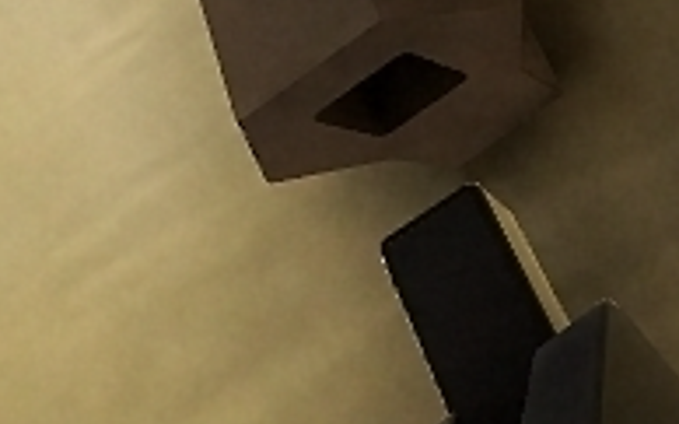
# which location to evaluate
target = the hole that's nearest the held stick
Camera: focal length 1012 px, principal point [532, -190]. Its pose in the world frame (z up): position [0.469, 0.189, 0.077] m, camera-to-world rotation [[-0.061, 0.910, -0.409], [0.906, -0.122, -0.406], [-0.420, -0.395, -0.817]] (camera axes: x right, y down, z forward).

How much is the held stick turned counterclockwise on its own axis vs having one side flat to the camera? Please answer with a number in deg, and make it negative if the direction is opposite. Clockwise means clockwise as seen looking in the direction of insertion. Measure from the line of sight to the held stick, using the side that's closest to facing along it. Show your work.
Across its leading end, its midline runs from [395, 255] to [492, 190]
Square to the camera, that would run from [392, 252] to [494, 193]
So it's rolled about 11° counterclockwise
So: 11
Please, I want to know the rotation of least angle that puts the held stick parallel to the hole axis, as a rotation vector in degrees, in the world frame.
[-1, 2, -5]
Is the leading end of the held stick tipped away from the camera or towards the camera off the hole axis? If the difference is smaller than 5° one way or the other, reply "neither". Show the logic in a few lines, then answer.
If it were straight, the held stick would be seen about 73° from end-on
It's seen about 70° from end-on
Its tail end leans 73 - 70 = 3° towards the camera, so its leading end points away from the camera
So: neither
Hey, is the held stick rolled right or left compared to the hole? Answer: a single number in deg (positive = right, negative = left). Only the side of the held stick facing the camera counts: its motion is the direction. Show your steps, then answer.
Across its leading end, its midline runs from [395, 255] to [492, 190]
Matched to the hole, that would run from [401, 257] to [487, 188]
So it's rolled about 13° right
So: 13
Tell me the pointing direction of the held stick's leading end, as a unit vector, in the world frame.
[-0.80, -0.60, -0.04]
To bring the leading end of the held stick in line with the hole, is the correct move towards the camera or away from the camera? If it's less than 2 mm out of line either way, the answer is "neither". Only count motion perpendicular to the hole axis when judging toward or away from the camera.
neither
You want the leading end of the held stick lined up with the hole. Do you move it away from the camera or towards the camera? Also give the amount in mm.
towards, 0.1 mm
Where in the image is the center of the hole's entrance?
[393, 96]
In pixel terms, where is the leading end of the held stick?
[444, 222]
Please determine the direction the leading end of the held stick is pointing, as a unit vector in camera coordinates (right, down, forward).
[-0.48, -0.64, 0.60]
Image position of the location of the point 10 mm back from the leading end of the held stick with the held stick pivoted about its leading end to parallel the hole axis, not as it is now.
[492, 341]
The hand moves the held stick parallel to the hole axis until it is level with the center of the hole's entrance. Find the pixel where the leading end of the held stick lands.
[393, 97]
